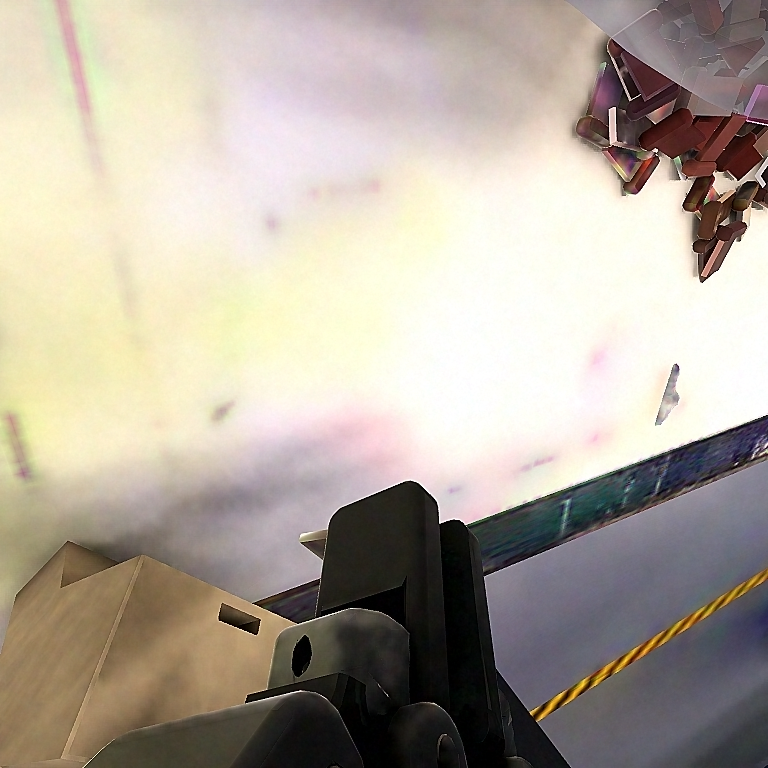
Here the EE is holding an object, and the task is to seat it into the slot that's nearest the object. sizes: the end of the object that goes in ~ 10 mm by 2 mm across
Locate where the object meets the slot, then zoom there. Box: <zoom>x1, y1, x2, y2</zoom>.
<zoom>150, 450, 340, 640</zoom>
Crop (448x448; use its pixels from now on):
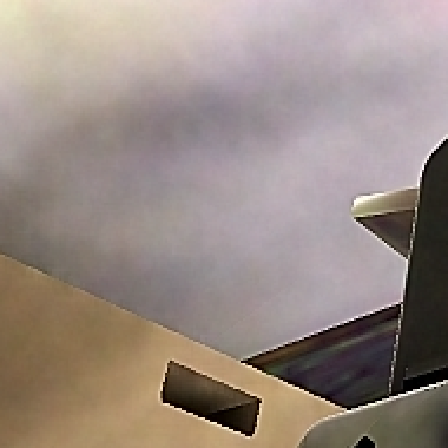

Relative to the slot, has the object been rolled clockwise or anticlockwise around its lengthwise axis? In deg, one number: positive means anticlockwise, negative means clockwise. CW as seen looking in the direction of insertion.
-5

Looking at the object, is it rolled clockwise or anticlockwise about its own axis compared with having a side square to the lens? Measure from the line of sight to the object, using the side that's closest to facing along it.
clockwise

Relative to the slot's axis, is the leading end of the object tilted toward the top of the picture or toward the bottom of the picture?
up

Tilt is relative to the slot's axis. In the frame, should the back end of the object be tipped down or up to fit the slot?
up

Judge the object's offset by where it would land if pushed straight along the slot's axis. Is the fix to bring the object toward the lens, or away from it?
Toward the lens, 9.4 mm.

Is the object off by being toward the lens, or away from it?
Away from the lens, 9.4 mm.

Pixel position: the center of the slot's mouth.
(212, 399)

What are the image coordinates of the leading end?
(385, 233)

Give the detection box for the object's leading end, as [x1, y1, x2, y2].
[349, 197, 419, 267]

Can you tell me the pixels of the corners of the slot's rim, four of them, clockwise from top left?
(169, 359), (261, 399), (253, 438), (159, 400)

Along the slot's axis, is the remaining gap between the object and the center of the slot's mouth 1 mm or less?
no

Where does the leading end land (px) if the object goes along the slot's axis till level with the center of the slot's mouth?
(264, 274)

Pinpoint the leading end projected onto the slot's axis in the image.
(343, 363)

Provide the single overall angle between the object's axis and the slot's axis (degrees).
8
